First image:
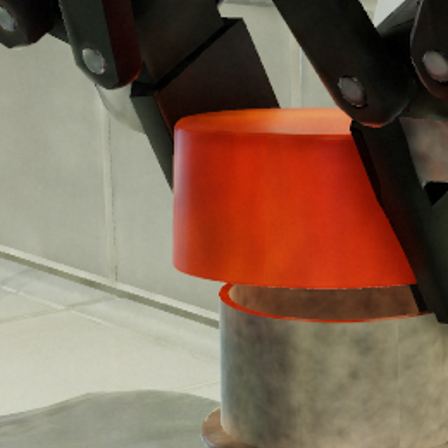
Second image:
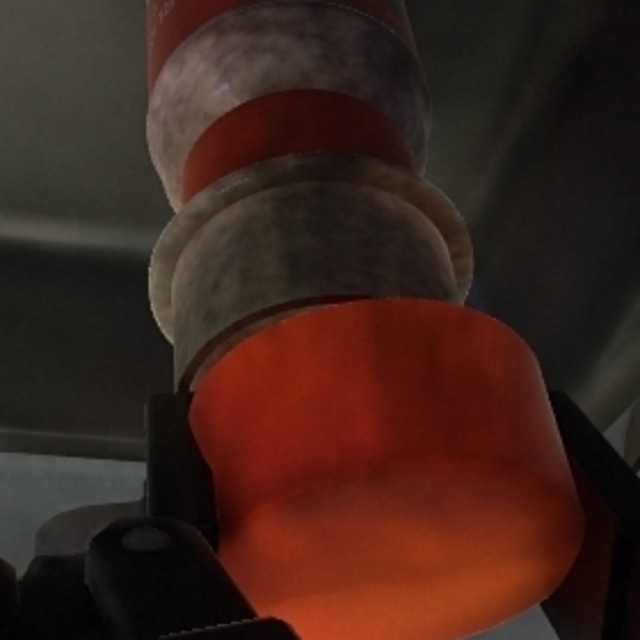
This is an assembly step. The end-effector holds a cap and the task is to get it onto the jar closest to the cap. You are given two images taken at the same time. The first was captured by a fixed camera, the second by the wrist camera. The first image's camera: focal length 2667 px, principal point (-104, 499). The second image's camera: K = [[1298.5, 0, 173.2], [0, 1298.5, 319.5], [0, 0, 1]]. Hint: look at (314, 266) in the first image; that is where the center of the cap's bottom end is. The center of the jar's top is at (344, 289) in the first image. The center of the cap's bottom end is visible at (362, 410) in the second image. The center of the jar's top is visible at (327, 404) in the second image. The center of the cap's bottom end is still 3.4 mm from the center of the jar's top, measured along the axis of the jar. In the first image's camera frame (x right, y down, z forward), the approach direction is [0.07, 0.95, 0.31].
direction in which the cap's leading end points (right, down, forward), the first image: [0.01, 0.97, 0.23]
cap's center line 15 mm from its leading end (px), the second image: (382, 515)
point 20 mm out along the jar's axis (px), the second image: (346, 533)
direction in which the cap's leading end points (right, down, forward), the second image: [-0.06, -0.77, 0.64]
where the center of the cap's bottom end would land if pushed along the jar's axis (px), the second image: (359, 390)
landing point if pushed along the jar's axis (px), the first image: (314, 288)
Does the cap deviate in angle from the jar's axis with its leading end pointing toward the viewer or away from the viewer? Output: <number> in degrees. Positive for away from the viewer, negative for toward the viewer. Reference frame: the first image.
-5
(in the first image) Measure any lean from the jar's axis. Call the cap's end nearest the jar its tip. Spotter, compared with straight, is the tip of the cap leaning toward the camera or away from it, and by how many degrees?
Toward the camera, 5°
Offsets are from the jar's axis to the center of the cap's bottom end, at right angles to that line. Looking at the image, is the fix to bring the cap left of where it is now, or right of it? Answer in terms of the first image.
The fix is to bring it right.
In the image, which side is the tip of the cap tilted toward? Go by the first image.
Left
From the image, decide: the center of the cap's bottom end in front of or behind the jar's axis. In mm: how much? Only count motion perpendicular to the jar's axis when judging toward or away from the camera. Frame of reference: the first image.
0.8 mm behind
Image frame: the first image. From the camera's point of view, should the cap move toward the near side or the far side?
Toward the near side.
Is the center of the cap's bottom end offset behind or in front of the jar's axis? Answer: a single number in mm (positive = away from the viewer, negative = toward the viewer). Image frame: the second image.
-1.7
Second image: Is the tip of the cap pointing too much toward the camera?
Yes
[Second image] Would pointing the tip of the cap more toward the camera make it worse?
Yes
